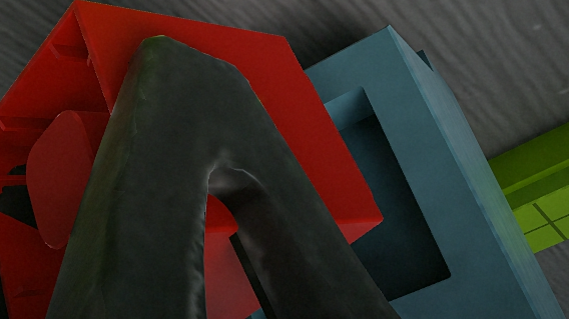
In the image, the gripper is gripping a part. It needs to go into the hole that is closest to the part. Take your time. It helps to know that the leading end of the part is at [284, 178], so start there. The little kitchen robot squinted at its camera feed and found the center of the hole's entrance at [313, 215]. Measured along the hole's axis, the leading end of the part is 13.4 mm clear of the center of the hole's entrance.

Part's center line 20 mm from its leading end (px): [190, 178]
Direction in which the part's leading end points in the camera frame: [0.76, 0.13, 0.64]
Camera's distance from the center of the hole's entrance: 13.4 cm
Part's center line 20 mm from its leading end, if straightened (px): [226, 158]
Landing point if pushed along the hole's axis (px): [314, 189]
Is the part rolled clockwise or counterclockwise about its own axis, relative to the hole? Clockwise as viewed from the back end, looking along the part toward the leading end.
Counterclockwise
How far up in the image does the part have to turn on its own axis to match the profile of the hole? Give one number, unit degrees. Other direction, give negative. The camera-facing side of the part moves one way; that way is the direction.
-6
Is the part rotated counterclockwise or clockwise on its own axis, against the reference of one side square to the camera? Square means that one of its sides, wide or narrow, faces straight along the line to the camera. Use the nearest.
Counterclockwise
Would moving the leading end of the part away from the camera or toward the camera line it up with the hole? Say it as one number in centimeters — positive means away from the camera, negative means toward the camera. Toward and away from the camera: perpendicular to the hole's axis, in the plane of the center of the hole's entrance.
-0.10
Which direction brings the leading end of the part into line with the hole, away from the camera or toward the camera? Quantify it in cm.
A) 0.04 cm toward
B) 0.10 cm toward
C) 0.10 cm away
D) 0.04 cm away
B
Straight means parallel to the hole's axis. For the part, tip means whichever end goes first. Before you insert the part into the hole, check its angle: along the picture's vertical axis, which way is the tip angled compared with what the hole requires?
Up
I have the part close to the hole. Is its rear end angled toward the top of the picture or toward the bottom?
Bottom
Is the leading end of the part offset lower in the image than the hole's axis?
No
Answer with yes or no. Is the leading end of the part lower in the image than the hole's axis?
No
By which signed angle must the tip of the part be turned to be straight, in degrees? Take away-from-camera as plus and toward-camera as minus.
+16°
